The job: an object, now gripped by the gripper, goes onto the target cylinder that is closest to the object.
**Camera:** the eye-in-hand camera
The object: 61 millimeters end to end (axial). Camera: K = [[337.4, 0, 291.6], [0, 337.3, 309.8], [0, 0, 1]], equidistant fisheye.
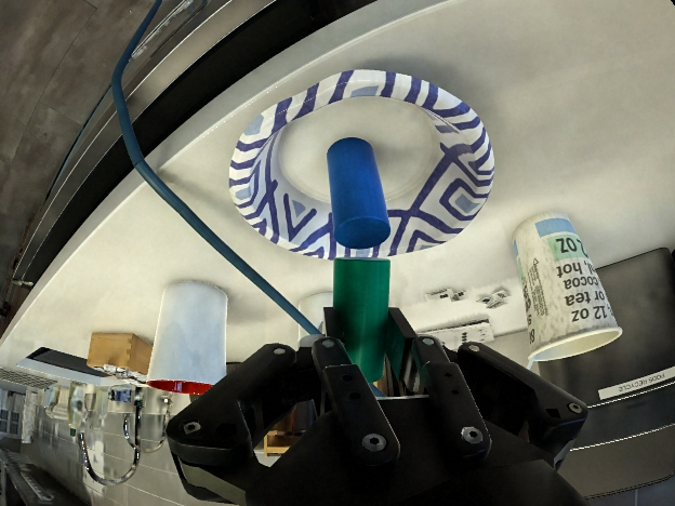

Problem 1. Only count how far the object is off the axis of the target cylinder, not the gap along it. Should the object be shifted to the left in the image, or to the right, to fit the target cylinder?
It should be shifted to the right.
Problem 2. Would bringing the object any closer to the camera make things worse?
No
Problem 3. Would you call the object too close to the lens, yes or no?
No
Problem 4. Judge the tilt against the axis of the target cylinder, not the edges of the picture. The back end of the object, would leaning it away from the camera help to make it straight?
No
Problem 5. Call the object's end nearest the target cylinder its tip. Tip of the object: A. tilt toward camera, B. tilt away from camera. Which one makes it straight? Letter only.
B
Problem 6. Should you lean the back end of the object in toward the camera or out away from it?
toward
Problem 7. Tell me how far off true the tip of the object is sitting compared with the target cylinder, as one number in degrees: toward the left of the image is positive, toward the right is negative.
-8°
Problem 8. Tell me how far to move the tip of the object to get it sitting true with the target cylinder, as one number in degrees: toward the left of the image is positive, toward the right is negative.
8°
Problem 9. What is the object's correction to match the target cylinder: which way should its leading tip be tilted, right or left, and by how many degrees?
Left, 8 degrees
